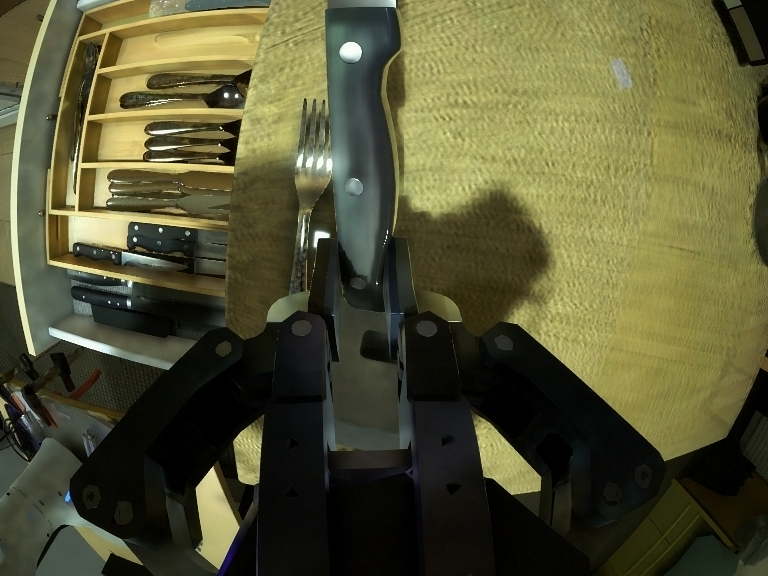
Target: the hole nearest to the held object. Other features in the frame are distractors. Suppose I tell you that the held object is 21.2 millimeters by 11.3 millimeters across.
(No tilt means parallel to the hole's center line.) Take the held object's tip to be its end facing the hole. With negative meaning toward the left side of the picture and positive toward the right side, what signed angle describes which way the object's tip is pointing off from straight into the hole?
+8°
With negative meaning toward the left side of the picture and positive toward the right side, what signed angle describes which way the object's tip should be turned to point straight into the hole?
-8°
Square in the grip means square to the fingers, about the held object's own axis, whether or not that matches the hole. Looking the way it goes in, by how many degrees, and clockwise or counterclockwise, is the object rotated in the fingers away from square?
It's rotated 14° clockwise away from square.
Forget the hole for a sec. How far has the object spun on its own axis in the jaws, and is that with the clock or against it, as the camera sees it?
14 degrees with the clock
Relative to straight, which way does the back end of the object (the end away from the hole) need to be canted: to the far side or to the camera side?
Camera side
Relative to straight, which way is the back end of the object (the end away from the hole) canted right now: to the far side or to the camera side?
Far side
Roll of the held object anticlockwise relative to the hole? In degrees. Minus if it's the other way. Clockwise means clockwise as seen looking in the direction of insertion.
-2
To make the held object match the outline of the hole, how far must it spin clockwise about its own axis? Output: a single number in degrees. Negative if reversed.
-2
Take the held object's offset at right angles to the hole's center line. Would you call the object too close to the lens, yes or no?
No
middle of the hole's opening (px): (388,348)
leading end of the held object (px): (371,304)
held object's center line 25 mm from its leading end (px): (370,256)
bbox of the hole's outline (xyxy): [358, 328, 416, 367]
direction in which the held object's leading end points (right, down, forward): [-0.01, 0.71, 0.70]
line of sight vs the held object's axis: 43°
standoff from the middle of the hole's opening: 23.8 mm
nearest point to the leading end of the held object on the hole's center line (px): (397,318)
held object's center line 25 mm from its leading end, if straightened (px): (379,261)
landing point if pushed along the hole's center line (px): (365,334)
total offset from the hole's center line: 12.6 mm
